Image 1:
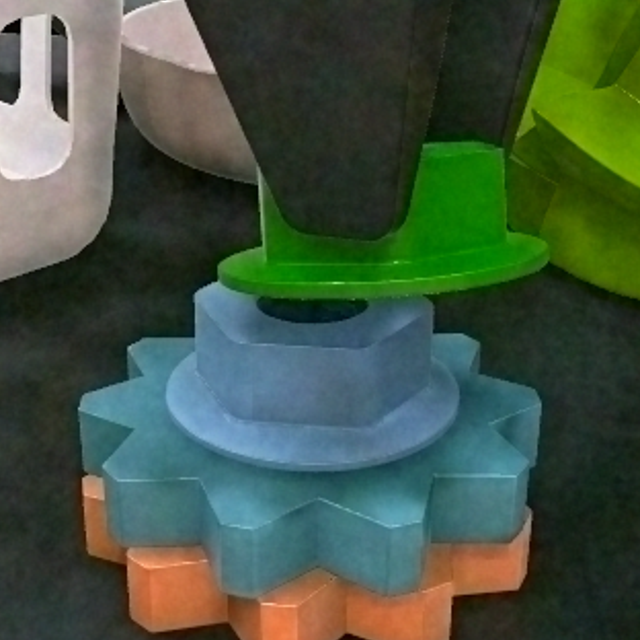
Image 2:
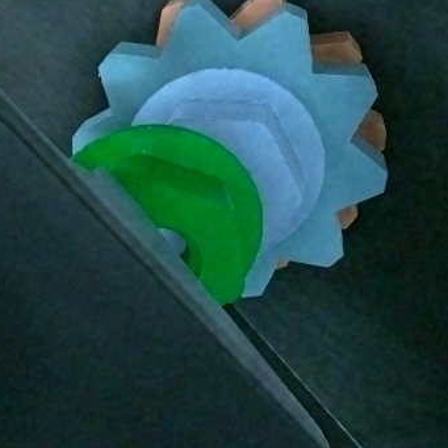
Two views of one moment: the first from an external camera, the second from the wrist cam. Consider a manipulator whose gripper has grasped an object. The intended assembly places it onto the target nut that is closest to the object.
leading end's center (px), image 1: (380, 270)
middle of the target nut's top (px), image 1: (313, 298)
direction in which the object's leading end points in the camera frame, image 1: [0.08, 0.98, 0.18]
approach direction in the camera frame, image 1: [0.02, 0.91, 0.40]
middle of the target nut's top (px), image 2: (213, 193)
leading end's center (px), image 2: (150, 227)
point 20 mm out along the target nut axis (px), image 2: (197, 251)
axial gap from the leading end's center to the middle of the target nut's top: 6.1 mm
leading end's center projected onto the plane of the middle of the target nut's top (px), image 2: (157, 211)
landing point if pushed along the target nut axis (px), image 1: (379, 323)

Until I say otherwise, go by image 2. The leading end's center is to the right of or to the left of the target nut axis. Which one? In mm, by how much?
7.5 mm left

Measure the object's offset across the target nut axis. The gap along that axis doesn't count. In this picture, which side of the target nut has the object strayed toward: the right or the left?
It has strayed toward the left.

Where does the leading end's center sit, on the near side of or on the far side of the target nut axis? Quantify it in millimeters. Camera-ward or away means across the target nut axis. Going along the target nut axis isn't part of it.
6.0 mm to the far side
